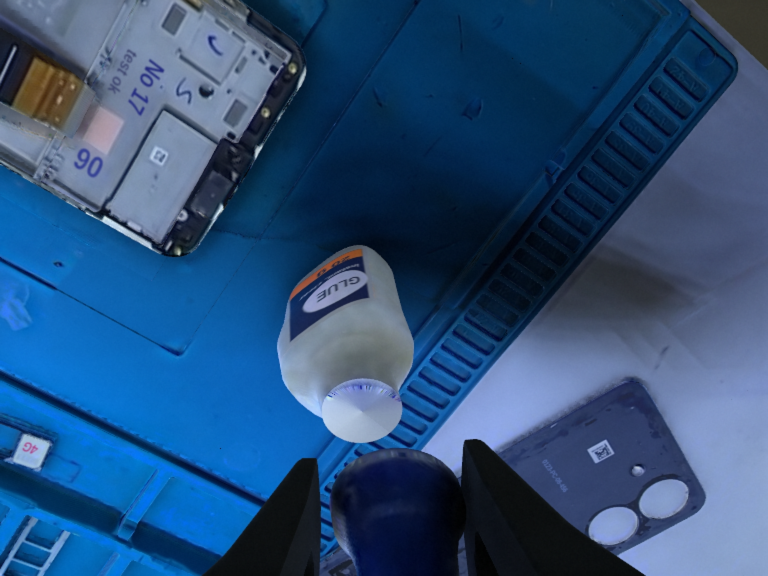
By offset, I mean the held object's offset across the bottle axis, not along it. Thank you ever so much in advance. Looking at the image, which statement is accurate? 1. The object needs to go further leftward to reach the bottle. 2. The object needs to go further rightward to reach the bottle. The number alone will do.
1
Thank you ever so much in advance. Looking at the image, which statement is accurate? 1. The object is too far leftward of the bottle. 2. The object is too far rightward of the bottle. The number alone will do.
2
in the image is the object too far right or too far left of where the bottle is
too far right
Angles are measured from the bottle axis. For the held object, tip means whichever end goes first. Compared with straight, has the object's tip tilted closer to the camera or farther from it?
Farther from the camera.
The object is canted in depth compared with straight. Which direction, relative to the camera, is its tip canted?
Away from the camera
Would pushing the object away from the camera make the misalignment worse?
No
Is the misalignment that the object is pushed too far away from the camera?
No
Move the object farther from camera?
Yes
